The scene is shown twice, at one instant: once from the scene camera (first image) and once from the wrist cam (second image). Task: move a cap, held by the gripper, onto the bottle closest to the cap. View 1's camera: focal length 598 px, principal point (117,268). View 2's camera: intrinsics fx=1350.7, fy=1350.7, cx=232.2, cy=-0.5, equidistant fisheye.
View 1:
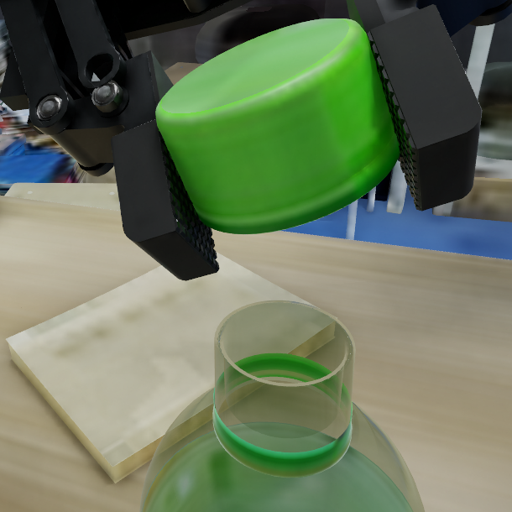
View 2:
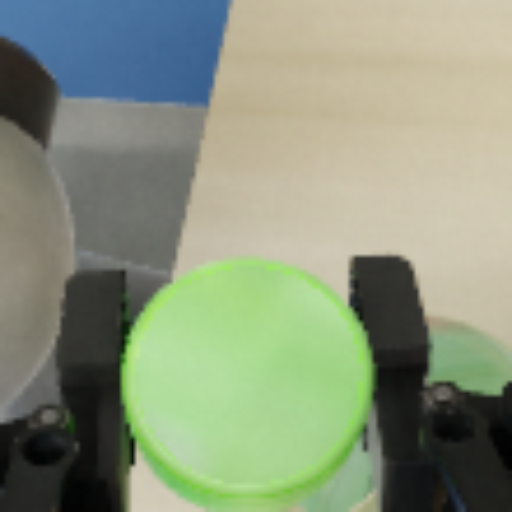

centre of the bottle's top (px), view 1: (283,341)
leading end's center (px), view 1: (292,175)
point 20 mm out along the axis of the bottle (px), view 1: (289,248)
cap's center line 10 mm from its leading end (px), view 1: (270,115)
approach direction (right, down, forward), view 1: [0.10, 0.83, 0.55]
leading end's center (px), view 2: (245,400)
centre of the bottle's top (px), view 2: (321,446)
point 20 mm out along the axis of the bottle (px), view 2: (277,428)
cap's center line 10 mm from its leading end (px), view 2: (245,385)
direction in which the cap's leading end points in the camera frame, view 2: [0.01, 0.47, 0.88]
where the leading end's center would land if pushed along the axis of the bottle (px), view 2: (323,435)
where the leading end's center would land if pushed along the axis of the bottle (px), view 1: (280,347)

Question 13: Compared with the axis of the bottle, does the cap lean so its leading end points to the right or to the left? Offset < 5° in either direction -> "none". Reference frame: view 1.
right

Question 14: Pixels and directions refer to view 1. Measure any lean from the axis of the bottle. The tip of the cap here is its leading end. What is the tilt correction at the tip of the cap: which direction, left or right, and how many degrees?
Left, 20°

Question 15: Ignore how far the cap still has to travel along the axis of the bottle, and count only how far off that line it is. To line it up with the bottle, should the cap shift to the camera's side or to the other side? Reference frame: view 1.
the other side

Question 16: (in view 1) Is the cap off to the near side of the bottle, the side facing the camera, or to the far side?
near
